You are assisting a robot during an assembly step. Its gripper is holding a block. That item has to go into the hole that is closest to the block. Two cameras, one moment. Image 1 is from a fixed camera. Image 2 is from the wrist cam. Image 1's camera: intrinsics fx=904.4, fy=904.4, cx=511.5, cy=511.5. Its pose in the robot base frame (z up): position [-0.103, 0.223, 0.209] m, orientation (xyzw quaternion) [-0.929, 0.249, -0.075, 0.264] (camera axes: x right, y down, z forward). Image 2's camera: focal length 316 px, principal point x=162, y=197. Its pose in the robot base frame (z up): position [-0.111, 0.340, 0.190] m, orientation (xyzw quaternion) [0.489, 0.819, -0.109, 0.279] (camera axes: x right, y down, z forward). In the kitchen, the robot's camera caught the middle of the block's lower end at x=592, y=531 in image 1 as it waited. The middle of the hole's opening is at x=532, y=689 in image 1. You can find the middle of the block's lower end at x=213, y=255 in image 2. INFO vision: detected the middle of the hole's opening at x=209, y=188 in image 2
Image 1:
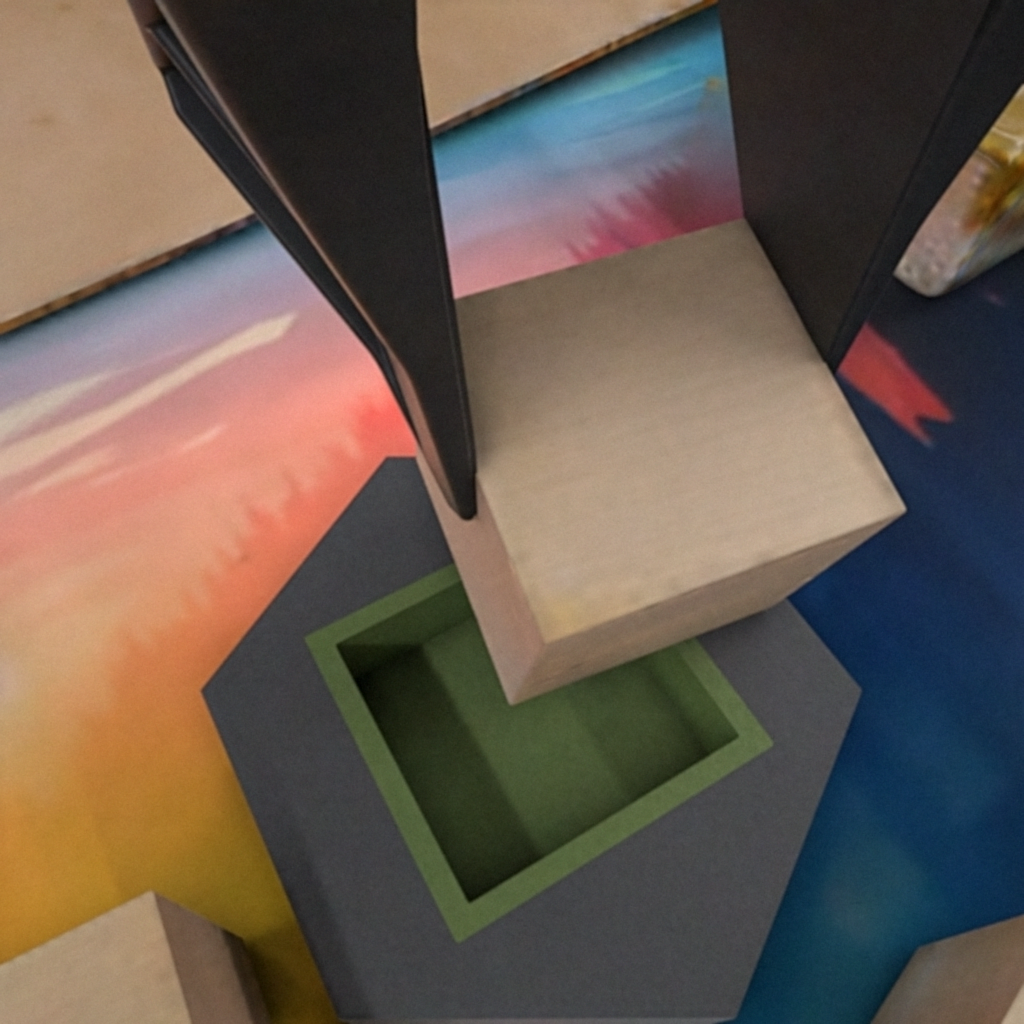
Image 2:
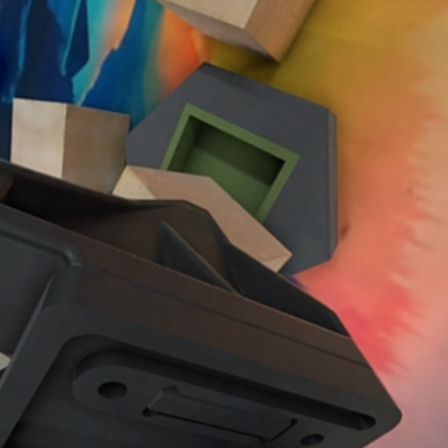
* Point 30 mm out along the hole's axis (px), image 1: x=536, y=627
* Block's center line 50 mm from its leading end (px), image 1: x=644, y=429
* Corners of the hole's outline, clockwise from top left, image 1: x=334, y=644, x=582, y=519, x=740, y=736, x=468, y=904
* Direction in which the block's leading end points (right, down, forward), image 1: [-0.09, 0.35, 0.93]
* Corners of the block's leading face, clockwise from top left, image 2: x=210, y=177, x=292, y=254, x=217, y=337, x=157, y=256
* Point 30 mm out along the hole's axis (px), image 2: x=180, y=192
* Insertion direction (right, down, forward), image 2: [0.56, -0.09, 0.82]
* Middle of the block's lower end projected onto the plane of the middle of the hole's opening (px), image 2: x=219, y=252
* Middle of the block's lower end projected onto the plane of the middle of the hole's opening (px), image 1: x=589, y=548

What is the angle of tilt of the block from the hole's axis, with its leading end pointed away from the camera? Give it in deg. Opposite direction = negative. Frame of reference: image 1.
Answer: 11

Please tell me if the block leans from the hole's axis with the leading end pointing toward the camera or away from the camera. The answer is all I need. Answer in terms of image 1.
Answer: Away

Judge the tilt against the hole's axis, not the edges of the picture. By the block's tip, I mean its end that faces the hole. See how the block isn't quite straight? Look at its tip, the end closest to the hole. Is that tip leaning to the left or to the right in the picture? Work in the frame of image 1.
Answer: Left

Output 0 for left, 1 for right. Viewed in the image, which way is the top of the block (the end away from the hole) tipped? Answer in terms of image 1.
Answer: 1

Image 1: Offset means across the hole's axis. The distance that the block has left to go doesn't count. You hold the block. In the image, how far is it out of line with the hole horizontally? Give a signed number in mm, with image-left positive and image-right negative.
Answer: -8 mm

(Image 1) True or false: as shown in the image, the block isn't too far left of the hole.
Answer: True

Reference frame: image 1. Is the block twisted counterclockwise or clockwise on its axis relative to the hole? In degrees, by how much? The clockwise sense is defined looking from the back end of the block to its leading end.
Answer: Clockwise, 9°

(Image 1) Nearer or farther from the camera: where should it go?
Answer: nearer

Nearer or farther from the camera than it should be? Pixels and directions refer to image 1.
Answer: farther

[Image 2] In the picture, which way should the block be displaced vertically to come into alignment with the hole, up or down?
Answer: Up

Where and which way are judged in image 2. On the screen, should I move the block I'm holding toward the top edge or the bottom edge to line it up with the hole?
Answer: top

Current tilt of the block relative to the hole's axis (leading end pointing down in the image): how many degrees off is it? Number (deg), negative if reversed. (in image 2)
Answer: 10
